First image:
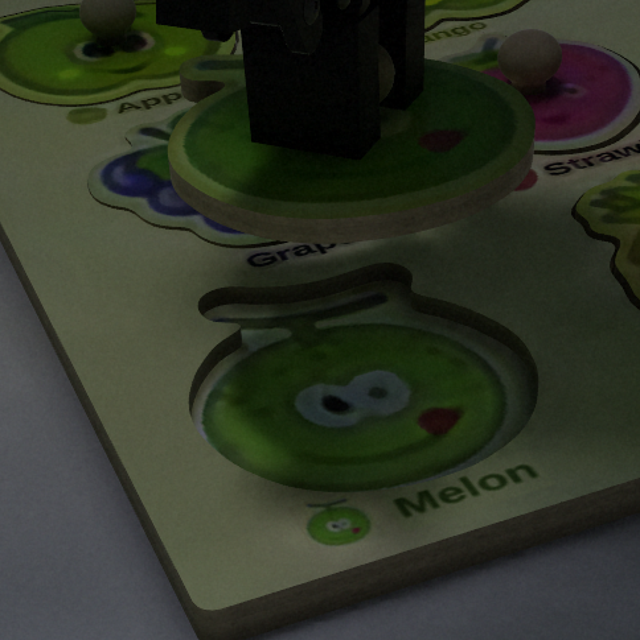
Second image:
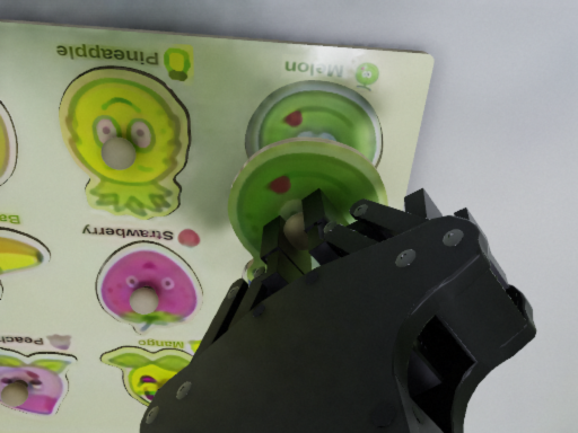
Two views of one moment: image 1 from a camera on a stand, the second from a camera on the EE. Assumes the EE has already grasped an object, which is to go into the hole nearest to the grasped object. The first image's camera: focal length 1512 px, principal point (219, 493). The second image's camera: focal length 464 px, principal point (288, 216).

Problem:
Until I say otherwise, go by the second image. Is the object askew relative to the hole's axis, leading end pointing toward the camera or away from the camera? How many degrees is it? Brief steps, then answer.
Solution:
If it were straight, the object would be seen about 29° from end-on
It's seen about 30° from end-on
Its back end leans 30 - 29 = 1° away from the camera, so its leading end points toward the camera
=> toward, 1 degree
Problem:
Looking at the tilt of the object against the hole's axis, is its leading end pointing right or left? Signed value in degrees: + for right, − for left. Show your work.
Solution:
Leading end at (307, 223)
10 mm back along its center line: (309, 238)
If it were straight, that would be at (309, 238)
The difference has a component of 0.2 px left
At about 3.01 px/mm, that's 0.2 / 3.01 = 0.1 mm
Its back end leans asin(0.1 / 10) = 1° that way, so its leading end points right
=> 1
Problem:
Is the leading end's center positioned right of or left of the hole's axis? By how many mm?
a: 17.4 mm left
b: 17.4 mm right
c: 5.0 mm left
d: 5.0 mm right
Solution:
c
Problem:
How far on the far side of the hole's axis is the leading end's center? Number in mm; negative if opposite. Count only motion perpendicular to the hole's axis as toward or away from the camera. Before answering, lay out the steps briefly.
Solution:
The second image: leading end at (307, 223), hole at (313, 160)
The first image: leading end at (331, 136), hole at (345, 363)
Let g be the gap along the axis, d the offset away from the second image's camera, and s the offset to the right in the second image
s ≈ -5.0 mm
In the second image it looks 21.3 mm out along the axis: 0.37 g + 0.93 d + 0.03 s = 21.3
In the first image it looks 34.5 mm out along the axis: 0.81 g + 0.49 d - 0.33 s = 34.5
Solving: g = 35.0 mm, d = 9.1 mm
=> 9.1
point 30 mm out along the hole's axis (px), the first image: (339, 200)
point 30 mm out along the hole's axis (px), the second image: (318, 192)
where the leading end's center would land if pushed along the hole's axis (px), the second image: (304, 182)
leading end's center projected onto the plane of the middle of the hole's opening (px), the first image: (338, 327)
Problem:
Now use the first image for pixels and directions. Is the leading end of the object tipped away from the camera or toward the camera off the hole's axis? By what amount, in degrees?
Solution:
toward, 1 degree
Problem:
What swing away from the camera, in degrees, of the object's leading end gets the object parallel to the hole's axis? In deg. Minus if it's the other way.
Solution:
1
